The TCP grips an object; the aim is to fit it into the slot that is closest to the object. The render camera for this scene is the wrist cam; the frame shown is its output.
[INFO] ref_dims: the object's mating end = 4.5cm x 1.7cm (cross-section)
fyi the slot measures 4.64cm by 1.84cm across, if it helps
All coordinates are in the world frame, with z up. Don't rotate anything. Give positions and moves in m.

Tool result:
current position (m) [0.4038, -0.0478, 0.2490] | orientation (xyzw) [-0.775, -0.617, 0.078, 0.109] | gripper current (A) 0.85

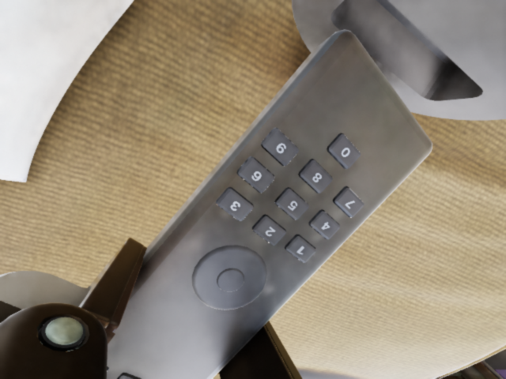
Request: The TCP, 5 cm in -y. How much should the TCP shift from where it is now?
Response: [0.0000, -0.0500, 0.0000]
